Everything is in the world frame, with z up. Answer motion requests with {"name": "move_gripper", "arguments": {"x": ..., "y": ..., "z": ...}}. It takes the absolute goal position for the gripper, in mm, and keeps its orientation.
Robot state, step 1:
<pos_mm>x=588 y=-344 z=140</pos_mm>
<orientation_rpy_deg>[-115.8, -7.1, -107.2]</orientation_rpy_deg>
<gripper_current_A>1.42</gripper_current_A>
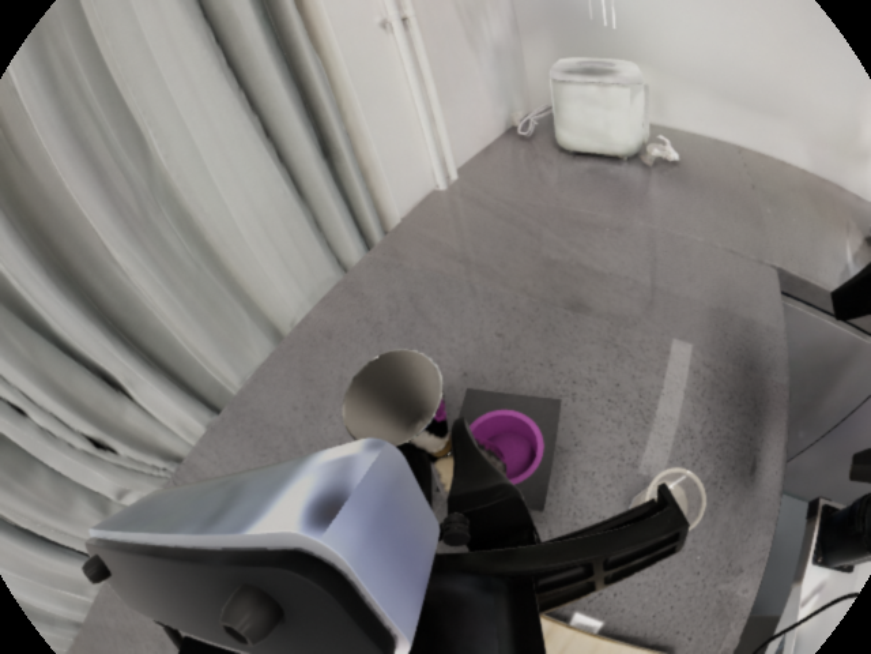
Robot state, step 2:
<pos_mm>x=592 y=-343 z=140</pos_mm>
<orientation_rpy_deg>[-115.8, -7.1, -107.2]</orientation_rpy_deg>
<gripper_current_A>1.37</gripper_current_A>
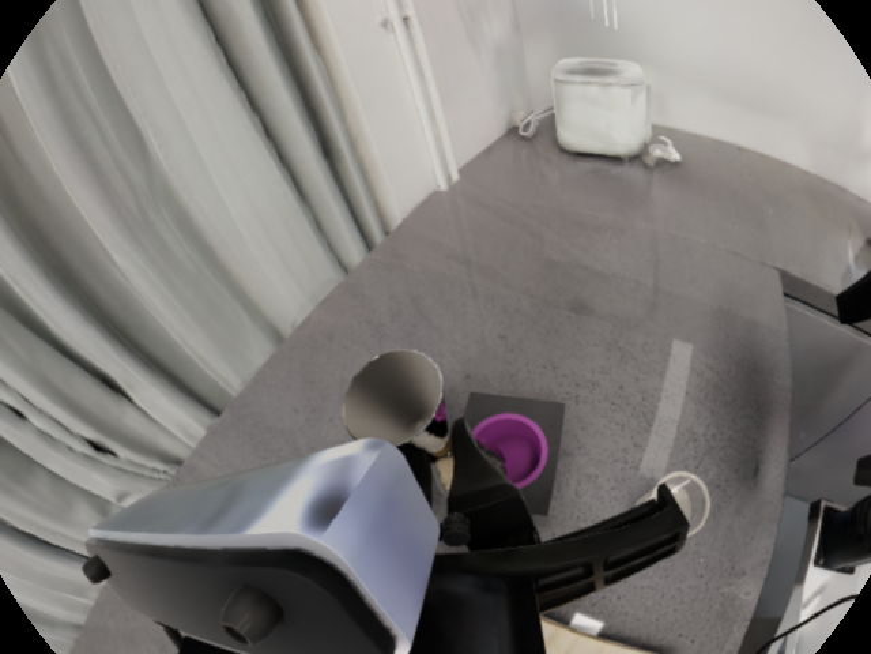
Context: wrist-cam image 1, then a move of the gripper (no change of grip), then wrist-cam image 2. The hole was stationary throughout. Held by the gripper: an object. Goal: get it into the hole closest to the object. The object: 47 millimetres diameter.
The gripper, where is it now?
x=592 y=-343 z=140
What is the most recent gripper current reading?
1.37 A
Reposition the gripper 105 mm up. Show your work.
Now at x=592 y=-343 z=140
Move by x=0 y=0 z=105
x: 592 + 0 = 592
y: -343 + 0 = -343
z: 140 + 105 = 245
Answer: {"name": "move_gripper", "arguments": {"x": 592, "y": -343, "z": 245}}
